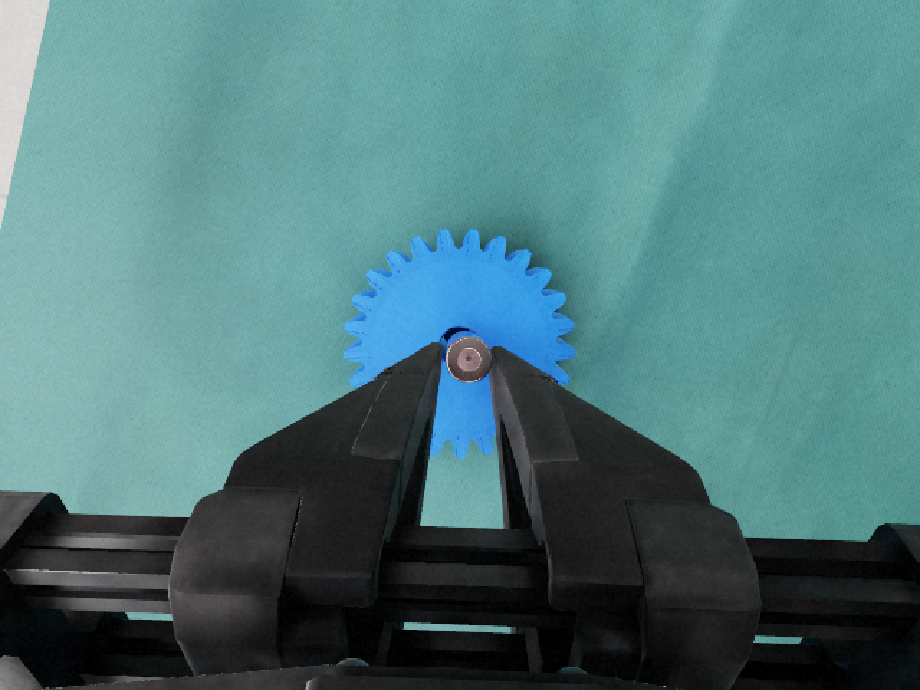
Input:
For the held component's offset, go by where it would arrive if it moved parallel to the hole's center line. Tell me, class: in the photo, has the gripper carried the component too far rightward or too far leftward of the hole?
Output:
It has carried it too far rightward.

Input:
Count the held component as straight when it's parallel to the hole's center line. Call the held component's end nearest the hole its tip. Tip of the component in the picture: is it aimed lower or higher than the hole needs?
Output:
lower
